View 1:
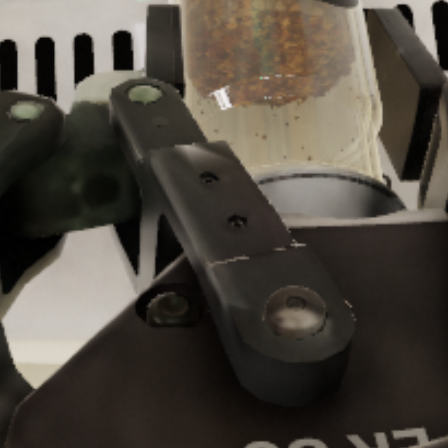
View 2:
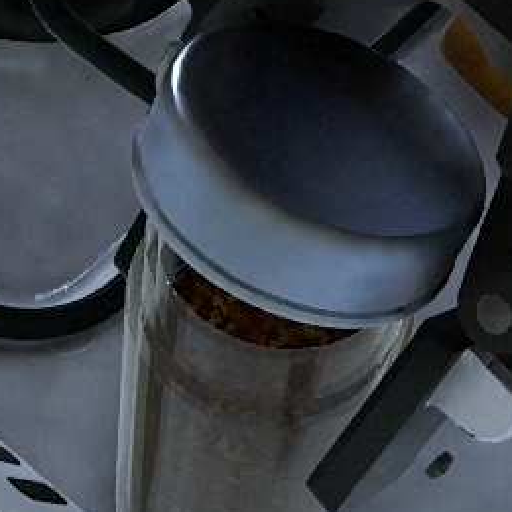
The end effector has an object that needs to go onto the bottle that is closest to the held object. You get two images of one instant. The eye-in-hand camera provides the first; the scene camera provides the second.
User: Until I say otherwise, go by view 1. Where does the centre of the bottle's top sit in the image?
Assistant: (284, 203)

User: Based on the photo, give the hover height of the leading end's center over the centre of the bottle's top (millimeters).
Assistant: 9.5

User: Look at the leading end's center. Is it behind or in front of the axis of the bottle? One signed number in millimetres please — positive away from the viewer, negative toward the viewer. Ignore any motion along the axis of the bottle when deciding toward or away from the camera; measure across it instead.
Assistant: 0.1

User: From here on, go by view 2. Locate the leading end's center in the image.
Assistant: (297, 198)

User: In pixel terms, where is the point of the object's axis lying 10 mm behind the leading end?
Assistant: (324, 143)

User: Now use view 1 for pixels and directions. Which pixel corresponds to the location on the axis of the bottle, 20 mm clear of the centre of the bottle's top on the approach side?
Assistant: (292, 302)

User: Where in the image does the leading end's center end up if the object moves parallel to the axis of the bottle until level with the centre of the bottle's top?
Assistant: (286, 203)

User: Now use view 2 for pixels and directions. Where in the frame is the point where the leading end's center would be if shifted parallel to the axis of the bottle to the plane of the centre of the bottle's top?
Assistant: (288, 237)

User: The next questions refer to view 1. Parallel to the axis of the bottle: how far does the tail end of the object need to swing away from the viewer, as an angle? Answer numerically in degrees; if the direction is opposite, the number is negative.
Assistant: 19

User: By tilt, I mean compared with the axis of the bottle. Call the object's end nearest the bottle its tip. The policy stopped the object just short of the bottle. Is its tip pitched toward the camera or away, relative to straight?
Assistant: Its tip is pitched away from the camera.

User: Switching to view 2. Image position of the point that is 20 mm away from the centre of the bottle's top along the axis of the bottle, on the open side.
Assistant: (305, 148)

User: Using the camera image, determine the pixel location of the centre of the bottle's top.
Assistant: (286, 234)

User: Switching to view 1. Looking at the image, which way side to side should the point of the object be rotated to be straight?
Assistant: Right

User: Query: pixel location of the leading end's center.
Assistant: (290, 249)
